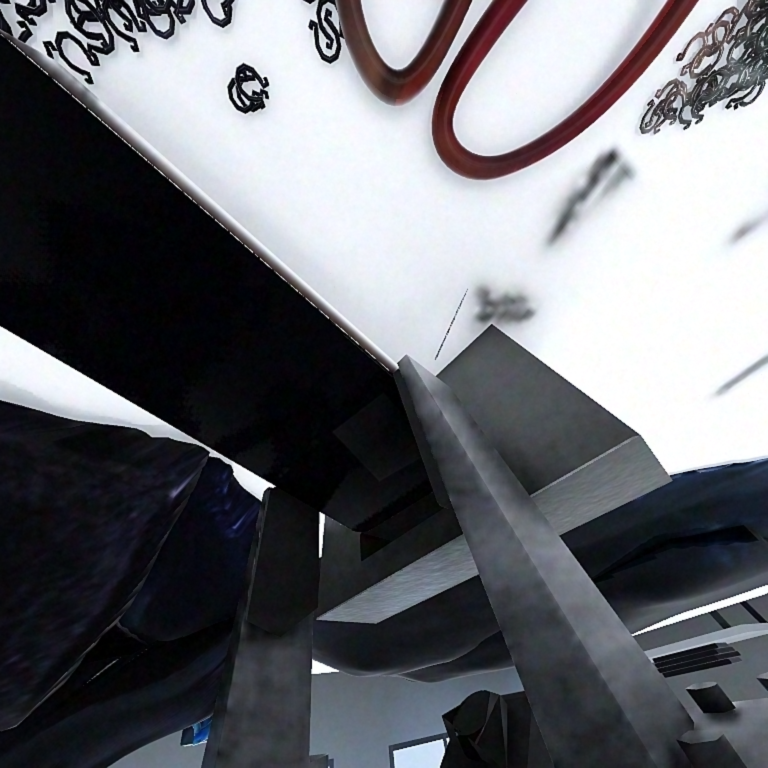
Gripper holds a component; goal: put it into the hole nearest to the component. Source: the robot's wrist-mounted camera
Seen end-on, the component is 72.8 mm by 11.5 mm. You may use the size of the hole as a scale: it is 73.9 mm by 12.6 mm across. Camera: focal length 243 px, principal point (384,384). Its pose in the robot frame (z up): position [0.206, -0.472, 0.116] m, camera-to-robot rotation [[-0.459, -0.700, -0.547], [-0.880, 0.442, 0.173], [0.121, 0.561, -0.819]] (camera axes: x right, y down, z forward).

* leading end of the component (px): (416,491)
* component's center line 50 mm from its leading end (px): (324,426)
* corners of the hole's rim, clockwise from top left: (359,533), (472,452), (487,479), (360,561)
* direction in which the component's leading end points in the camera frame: [0.74, 0.62, 0.28]
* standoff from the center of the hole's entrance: 2 mm
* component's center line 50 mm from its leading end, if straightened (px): (316,449)
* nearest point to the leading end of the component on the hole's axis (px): (408,510)
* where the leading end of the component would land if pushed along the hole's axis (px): (419,492)
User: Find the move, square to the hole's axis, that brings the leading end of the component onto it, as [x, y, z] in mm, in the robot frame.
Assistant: [-2.3, 5.9, 5.4]
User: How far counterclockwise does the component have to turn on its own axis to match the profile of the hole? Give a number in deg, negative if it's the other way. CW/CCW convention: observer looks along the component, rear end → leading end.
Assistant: 1.8
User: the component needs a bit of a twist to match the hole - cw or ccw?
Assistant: ccw
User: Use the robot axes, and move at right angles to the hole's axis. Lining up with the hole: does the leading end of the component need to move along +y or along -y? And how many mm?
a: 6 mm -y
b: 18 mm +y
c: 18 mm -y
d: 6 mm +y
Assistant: d
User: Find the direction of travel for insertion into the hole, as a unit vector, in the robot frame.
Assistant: [-0.93, -0.37, 0.00]
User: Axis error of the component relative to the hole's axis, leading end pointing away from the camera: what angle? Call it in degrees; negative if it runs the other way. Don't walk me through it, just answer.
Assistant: -6.5
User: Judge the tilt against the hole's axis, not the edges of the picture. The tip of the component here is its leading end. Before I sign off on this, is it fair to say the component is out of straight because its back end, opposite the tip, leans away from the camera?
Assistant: Yes
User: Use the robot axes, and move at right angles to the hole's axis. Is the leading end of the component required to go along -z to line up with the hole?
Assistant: no
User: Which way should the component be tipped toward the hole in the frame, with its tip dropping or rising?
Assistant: rising
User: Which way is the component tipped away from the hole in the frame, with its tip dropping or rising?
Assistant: dropping
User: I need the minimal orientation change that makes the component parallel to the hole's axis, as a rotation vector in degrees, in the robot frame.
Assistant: [4, -11, 2]
